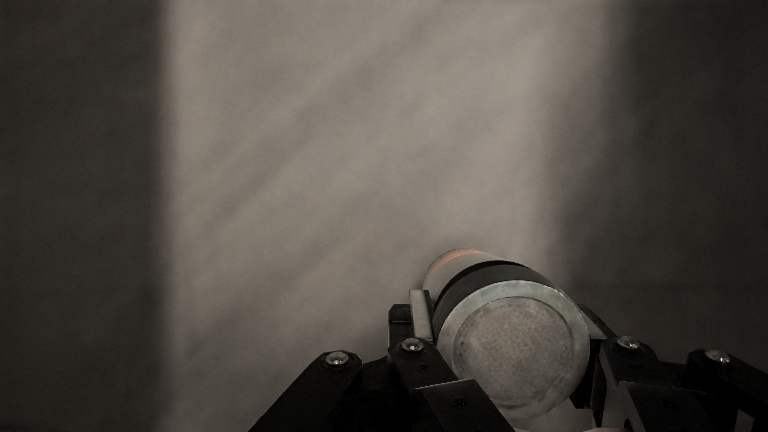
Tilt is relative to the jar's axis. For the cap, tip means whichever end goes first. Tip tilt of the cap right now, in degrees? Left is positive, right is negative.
+3°
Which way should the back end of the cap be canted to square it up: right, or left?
It should be canted left.
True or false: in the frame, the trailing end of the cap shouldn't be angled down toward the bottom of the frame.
True
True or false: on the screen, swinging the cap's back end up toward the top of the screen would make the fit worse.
False
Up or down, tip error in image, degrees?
Up 14°
